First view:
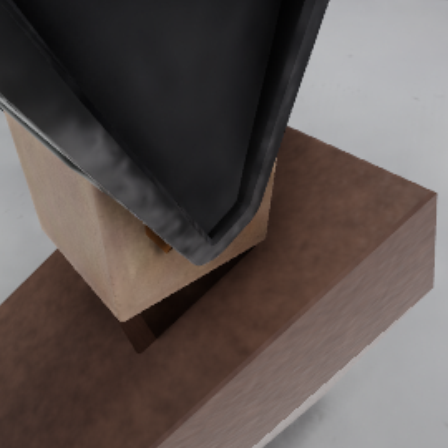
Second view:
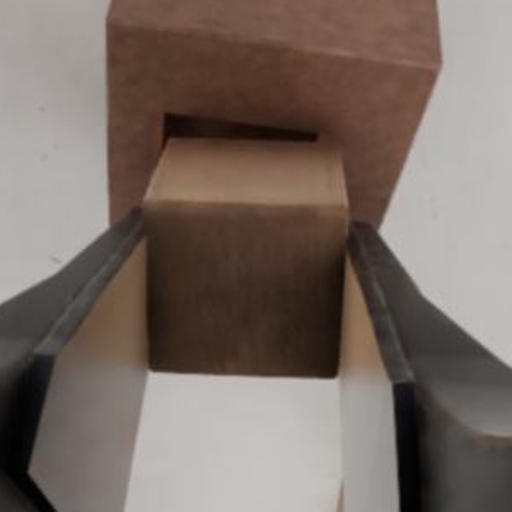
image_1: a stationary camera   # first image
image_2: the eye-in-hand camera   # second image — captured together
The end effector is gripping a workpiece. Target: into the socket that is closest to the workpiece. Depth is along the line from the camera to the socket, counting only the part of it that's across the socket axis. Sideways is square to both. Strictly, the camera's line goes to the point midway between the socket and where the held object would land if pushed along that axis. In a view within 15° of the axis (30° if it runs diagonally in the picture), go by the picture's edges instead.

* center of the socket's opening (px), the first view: x=157, y=247
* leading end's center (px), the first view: x=146, y=234
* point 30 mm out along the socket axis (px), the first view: x=61, y=157
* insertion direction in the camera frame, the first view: [0.53, 0.47, 0.71]
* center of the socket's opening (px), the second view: x=235, y=178
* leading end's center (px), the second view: x=252, y=217
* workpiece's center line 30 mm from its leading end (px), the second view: x=243, y=295
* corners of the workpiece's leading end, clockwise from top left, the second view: x=168, y=136, x=339, y=141, x=331, y=292, x=170, y=287
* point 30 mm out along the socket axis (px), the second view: x=219, y=317
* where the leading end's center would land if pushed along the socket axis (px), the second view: x=255, y=179
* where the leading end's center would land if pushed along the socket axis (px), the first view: x=169, y=255
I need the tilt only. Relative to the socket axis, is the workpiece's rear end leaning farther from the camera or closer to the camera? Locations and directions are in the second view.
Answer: closer
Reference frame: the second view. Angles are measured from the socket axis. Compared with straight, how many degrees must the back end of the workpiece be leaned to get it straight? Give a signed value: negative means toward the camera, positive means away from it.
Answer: +31°
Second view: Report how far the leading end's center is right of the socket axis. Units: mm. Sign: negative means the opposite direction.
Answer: 3.8
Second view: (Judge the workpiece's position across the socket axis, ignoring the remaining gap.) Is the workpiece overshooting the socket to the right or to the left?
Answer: right
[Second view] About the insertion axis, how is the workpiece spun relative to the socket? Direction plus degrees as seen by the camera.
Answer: CCW 7°
